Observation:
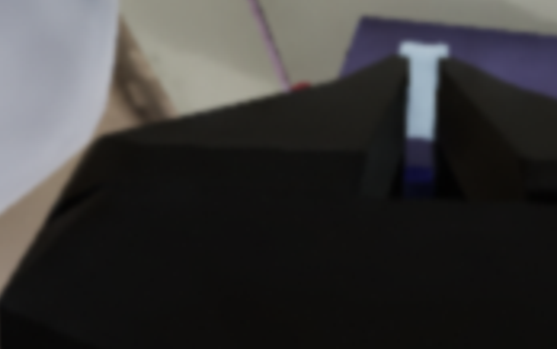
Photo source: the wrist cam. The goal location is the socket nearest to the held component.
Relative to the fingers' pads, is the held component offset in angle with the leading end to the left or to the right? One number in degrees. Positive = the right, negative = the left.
-1

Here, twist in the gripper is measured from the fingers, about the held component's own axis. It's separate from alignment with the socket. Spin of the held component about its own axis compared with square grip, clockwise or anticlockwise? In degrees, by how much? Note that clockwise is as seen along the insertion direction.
Can't tell exactly from this view: probably between 17 degrees clockwise and 12 degrees anticlockwise. I'd look again from closer, or from another side.

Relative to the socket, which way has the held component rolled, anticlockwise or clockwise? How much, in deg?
Unclear from this view: somewhere between 8 degrees clockwise and 21 degrees anticlockwise. I'd look again from closer, or from another side.

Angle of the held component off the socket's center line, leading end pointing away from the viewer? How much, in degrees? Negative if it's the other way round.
0

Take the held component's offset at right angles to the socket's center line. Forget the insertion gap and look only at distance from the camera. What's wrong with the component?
Too far from the camera.

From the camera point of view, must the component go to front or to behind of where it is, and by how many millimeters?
To front, 1.6 mm

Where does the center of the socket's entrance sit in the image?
[404, 172]

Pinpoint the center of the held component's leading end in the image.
[419, 136]

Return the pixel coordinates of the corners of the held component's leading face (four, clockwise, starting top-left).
[397, 128], [444, 133], [442, 144], [394, 138]

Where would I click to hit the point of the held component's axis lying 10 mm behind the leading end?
[424, 73]

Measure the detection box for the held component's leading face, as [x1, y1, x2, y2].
[394, 128, 444, 144]

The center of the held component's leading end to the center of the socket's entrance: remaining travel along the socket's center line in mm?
5.1 mm

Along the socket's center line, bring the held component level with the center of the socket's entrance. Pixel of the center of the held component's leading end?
[417, 167]
